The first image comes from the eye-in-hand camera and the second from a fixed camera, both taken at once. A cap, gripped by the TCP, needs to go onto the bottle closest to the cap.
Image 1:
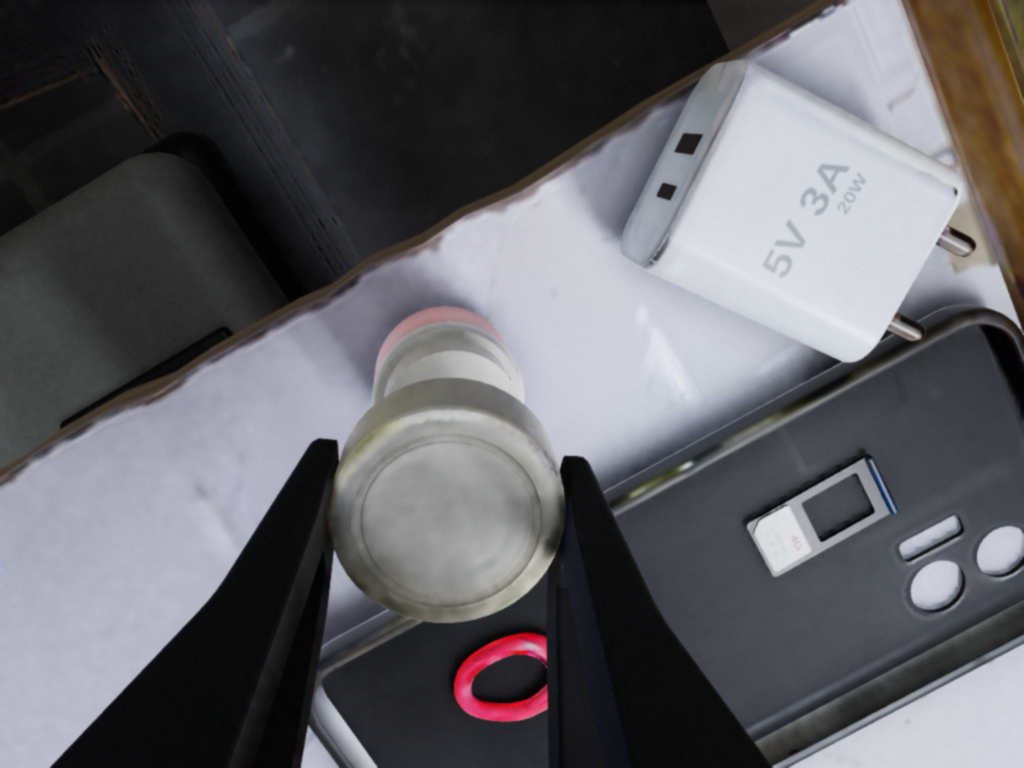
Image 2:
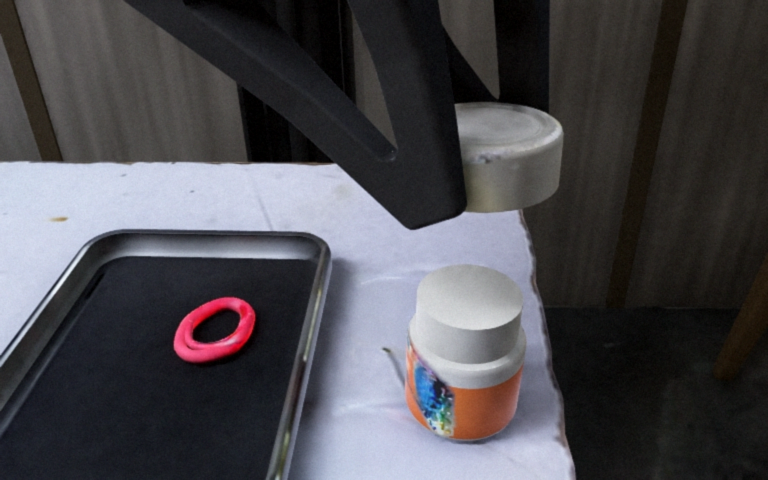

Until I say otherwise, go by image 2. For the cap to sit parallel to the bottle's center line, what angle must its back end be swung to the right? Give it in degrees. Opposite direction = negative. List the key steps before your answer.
Leading end at [480, 181]
10 mm back along its center line: [480, 135]
If it were straight, that would be at [482, 137]
The difference has a component of 2.3 px to the left
At about 5.0 px/mm, that's 2.3 / 5.0 = 0.5 mm
Its back end leans asin(0.5 / 10) = 3° that way, so its leading end points to the right
Final answer: 3
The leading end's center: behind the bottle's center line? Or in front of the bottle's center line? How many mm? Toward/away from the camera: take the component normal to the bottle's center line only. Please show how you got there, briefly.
Image 2: leading end at [480, 181], bottle at [469, 295]
Image 1: leading end at [448, 482], bottle at [452, 420]
Let g be the gap along the axis, d the offset away from image 2's camera, and s the offset to the right in image 2
s ≈ 0.9 mm
In image 2 it looks 23.8 mm out along the axis: 0.79 g + 0.61 d = 23.8
In image 1 it looks -1.9 mm across the axis (right is positive): -0.95 d - 0.3 s = -1.9
Solving: g = 28.8 mm, d = 1.7 mm
Final answer: 1.7 mm behind
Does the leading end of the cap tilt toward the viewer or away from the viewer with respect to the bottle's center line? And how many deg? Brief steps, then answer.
If it were straight, the cap would be seen about 61° from end-on
It's seen about 67° from end-on
Its back end leans 67 - 61 = 6° away from the viewer, so its leading end points toward the viewer
Final answer: 6 degrees toward
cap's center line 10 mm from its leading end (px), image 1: [446, 516]
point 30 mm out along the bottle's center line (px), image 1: [462, 486]
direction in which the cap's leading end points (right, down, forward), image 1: [-0.04, -0.35, 0.94]
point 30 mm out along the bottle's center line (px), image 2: [475, 180]
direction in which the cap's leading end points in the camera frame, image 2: [0.06, 0.88, 0.46]
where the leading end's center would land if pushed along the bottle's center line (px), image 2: [473, 291]
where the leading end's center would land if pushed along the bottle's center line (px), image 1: [441, 419]
